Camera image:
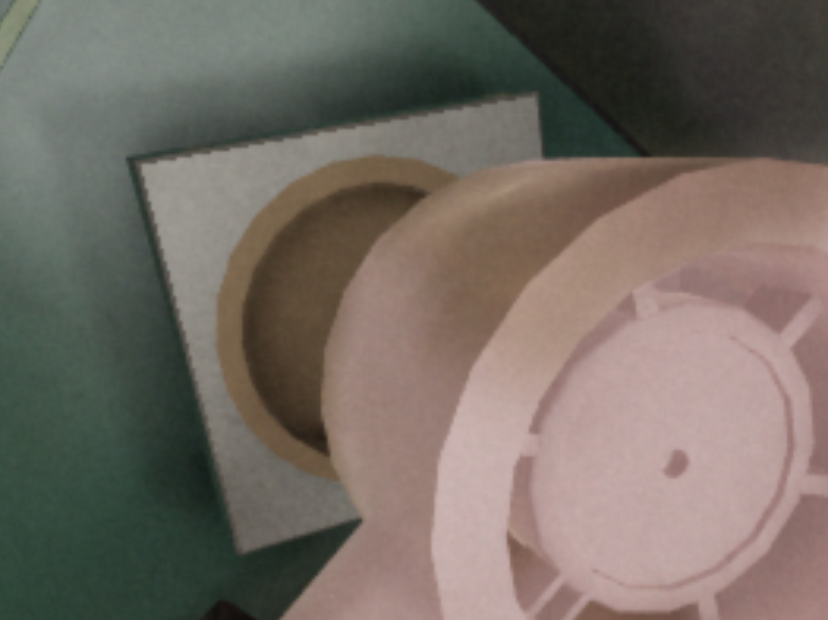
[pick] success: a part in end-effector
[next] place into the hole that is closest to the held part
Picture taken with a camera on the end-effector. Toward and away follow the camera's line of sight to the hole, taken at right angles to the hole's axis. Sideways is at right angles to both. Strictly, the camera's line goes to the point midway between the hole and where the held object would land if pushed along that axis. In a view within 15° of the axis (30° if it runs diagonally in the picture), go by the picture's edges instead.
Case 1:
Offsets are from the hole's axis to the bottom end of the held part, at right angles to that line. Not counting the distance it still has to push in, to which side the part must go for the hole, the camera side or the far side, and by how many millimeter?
To the far side, 12.3 mm.

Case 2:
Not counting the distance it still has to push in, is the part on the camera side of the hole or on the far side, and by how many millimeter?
On the camera side, 12.3 mm.

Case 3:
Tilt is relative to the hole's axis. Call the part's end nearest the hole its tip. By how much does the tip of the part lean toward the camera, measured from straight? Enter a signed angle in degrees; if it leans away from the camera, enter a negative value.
-3°

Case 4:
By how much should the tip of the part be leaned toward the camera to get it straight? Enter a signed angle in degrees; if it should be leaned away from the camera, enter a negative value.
3°

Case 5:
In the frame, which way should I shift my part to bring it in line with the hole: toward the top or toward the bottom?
bottom

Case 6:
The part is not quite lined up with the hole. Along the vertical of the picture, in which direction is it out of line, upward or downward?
Upward

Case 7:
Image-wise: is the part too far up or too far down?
Too far up
